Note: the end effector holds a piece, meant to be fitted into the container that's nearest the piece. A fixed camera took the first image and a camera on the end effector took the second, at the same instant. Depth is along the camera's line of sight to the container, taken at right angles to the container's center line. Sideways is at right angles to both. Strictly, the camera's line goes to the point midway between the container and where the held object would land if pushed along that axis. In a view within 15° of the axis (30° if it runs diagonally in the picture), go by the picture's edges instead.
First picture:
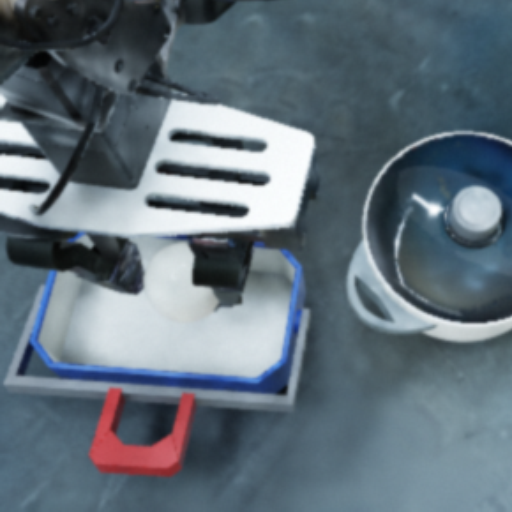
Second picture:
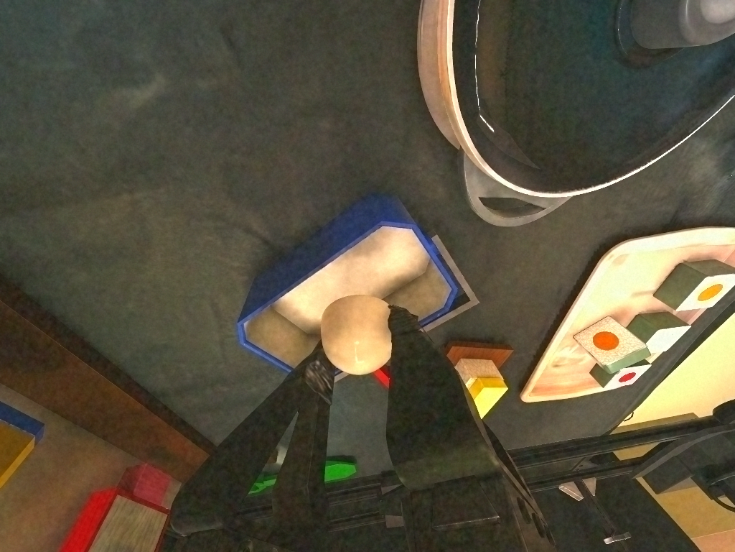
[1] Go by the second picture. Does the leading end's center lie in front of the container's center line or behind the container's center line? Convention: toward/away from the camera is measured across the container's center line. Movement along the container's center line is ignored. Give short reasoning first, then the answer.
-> The second picture: leading end at [358, 319], container at [348, 316]
The first picture: leading end at [190, 286], container at [171, 302]
Let g be the gap along the axis, d the offset away from the second picture's camera, and s the offset to the right in the second picture
s ≈ 5.7 mm
In the second picture it looks 2.0 mm out along the axis: 0.7 g + 0.72 d - 0.02 s = 2.0
In the first picture it looks 11.1 mm across the axis (right is positive): -0.94 d + 0.34 s = 11.1
Solving: g = 13.0 mm, d = -9.7 mm
Answer: in front

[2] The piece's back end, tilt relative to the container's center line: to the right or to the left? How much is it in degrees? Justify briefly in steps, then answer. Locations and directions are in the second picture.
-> Leading end at [358, 319]
20 mm back along its center line: [359, 352]
If it were straight, that would be at [363, 350]
The difference has a component of 4.0 px to the left
At about 2.15 px/mm, that's 4.0 / 2.15 = 1.9 mm
Its back end leans asin(1.9 / 20) = 5° that way, so its leading end points to the right
Answer: left, 5°
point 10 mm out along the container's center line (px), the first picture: [168, 296]
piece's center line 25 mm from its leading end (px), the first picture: [175, 269]
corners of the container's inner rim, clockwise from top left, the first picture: [67, 226], [299, 249], [277, 379], [29, 360]
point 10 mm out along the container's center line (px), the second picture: [349, 329]
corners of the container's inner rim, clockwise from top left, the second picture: [229, 333], [401, 212], [460, 301], [314, 383]
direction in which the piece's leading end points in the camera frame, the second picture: [-0.04, -0.64, 0.76]
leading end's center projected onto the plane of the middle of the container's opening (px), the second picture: [356, 303]
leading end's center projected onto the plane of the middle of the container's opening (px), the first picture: [194, 294]
